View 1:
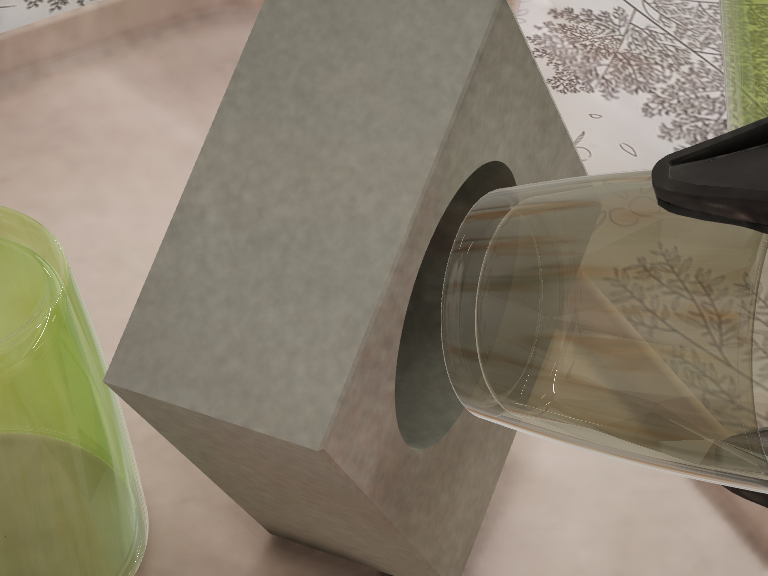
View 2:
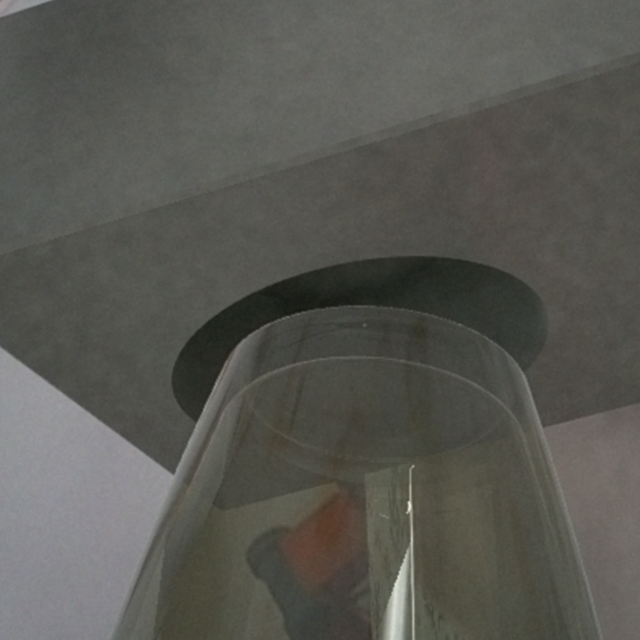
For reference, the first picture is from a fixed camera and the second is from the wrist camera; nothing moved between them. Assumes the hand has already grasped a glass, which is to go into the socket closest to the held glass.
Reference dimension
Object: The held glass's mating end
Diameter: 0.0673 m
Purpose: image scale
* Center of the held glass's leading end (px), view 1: (492, 303)
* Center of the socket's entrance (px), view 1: (459, 306)
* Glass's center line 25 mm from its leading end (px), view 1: (589, 311)
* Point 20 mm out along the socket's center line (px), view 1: (537, 329)
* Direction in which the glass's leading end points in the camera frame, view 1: [-0.87, -0.06, 0.48]
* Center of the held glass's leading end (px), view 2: (374, 394)
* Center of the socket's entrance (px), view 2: (364, 368)
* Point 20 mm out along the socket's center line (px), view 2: (384, 472)
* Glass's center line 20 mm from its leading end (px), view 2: (367, 503)
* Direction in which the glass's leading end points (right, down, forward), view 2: [0.07, -0.72, 0.69]
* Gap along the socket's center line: 7.0 mm
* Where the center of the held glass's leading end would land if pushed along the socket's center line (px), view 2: (367, 359)
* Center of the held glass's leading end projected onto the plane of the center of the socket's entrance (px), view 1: (465, 295)
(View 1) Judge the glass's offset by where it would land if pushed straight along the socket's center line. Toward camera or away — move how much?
2.2 mm toward the camera.
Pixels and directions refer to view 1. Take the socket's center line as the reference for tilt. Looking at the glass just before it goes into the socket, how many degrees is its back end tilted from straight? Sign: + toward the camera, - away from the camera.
+9°
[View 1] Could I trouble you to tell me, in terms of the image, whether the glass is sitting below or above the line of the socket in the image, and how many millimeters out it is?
Above, 2.7 mm
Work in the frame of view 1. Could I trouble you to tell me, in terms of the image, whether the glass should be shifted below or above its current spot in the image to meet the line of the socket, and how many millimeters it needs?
Below, 2.7 mm
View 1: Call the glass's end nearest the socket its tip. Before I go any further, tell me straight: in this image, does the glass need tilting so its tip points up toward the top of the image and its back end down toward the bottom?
Yes
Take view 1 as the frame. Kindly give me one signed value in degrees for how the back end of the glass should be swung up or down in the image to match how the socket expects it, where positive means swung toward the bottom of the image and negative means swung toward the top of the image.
+11°
